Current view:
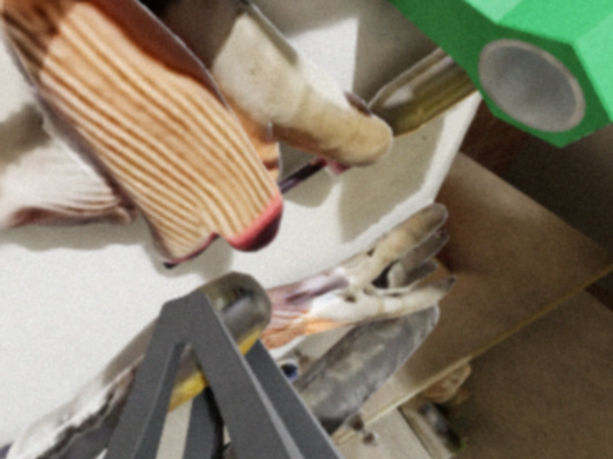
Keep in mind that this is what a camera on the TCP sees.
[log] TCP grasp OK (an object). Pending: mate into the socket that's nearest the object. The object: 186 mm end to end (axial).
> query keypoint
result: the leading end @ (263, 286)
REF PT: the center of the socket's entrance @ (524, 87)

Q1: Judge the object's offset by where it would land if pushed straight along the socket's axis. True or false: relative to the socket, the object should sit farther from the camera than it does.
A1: True

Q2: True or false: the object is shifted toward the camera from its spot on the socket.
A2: True

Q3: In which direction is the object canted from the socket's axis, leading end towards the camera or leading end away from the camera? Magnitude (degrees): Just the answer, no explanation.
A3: 10 degrees away

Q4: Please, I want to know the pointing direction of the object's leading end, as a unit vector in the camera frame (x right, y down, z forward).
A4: [0.79, -0.61, 0.00]

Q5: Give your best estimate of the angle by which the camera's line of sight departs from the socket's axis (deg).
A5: 60

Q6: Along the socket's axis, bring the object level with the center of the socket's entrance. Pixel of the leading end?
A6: (522, 80)

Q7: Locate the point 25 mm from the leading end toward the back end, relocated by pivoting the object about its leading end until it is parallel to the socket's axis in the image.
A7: (209, 329)

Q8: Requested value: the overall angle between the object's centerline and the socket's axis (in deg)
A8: 10
